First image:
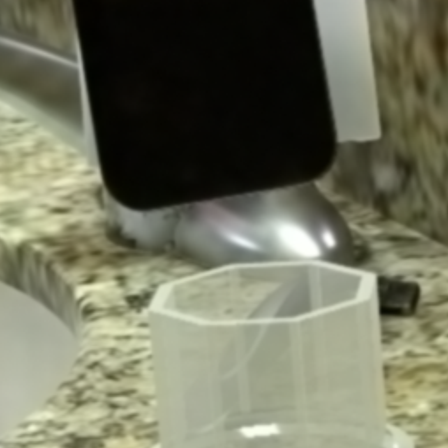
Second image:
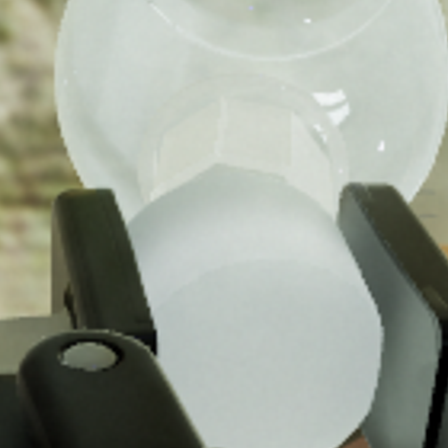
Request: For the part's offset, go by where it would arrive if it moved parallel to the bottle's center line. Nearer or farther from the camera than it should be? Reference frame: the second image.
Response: nearer
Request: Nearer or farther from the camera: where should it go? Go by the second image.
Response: farther
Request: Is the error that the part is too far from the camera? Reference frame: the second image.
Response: No
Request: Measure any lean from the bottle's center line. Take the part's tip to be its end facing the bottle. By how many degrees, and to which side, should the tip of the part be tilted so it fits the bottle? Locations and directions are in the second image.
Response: 14° to the right
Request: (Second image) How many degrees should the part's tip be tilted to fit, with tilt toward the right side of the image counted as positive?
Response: 14°
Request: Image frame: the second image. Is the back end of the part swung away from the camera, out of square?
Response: No
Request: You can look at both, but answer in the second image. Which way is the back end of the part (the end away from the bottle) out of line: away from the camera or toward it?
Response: Toward it
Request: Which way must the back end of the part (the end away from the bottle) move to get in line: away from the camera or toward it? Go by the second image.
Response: Away from the camera
